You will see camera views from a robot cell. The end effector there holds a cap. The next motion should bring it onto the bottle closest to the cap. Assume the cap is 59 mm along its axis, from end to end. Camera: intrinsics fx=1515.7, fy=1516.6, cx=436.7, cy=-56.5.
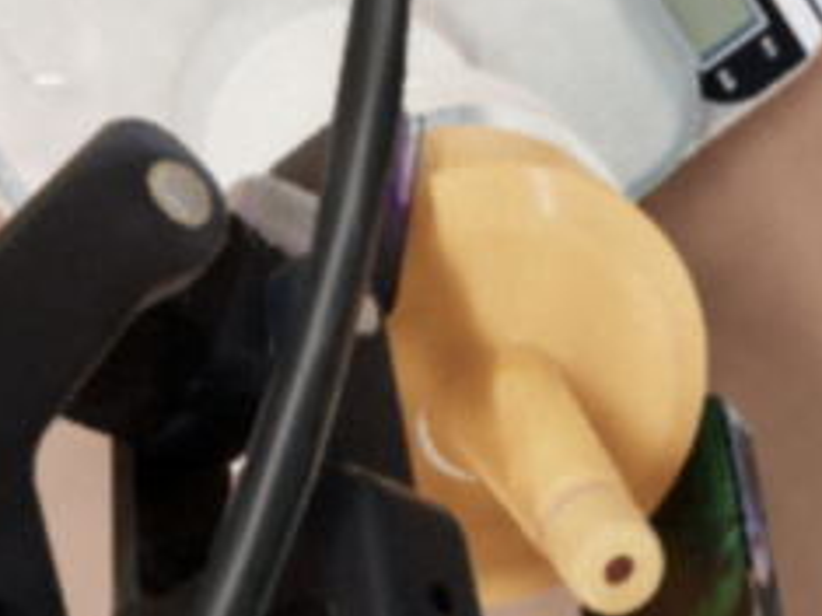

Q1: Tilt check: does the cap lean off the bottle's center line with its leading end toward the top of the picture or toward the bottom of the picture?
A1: up
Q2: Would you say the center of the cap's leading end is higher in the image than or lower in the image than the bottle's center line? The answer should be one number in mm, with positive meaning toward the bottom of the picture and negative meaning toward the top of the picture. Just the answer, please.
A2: 3.8
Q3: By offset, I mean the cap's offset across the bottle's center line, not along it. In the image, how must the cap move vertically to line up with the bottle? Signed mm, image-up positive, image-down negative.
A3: +3.8 mm
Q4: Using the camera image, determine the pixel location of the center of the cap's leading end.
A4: (455, 333)
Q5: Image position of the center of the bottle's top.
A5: (451, 260)
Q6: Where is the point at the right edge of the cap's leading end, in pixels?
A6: (654, 319)
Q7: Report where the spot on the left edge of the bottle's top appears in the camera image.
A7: (272, 269)
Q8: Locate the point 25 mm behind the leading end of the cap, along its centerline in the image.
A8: (511, 414)
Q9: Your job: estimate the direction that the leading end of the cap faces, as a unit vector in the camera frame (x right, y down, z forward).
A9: [-0.23, -0.11, 0.97]
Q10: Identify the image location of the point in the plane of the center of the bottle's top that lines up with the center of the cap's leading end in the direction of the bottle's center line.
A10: (420, 288)
